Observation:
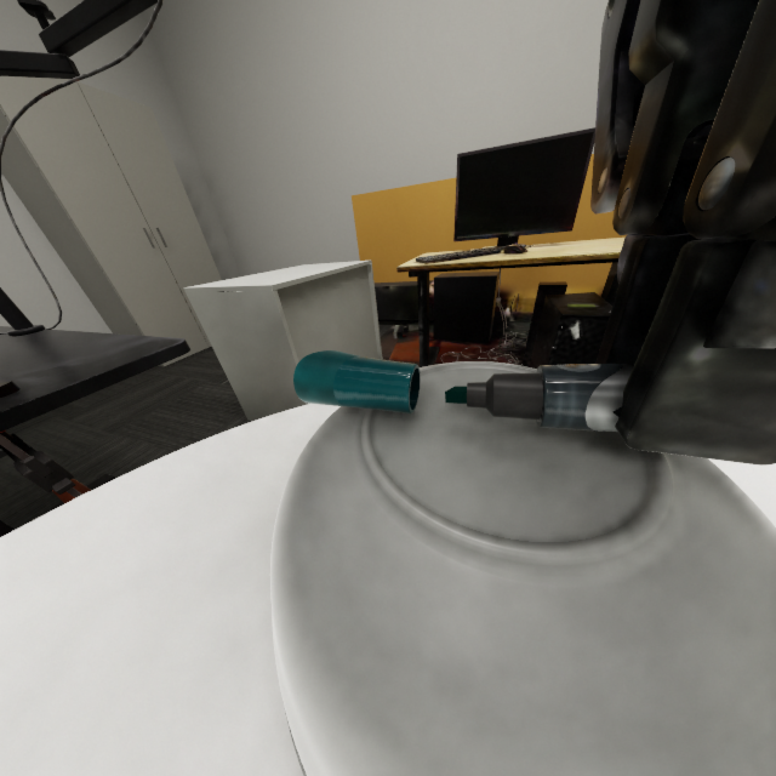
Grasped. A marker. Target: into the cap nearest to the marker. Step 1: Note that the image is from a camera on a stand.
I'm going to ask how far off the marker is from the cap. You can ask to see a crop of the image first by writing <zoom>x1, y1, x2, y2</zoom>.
<zoom>390, 300, 580, 490</zoom>
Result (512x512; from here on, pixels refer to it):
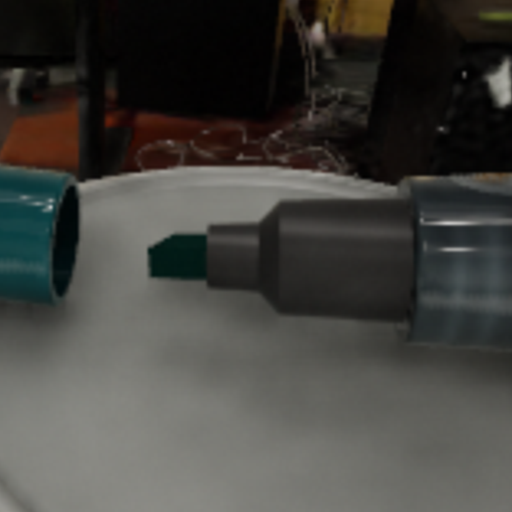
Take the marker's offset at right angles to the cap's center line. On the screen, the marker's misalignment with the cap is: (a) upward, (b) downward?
(b) downward
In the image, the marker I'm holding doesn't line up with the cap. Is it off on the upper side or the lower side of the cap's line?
lower
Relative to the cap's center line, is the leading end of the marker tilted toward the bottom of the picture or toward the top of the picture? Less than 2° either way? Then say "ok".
down
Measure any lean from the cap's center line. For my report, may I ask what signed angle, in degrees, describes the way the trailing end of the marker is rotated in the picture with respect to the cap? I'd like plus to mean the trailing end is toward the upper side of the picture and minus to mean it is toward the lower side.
+6°
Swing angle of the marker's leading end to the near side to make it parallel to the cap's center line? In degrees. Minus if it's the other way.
5
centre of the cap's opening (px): (66, 240)
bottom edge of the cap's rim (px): (59, 297)
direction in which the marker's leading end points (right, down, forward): [-0.92, -0.01, 0.39]
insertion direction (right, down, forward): [-0.94, -0.11, 0.31]
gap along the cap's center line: 10.3 mm
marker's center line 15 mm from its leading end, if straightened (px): (297, 275)
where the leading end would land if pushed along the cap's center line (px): (60, 247)
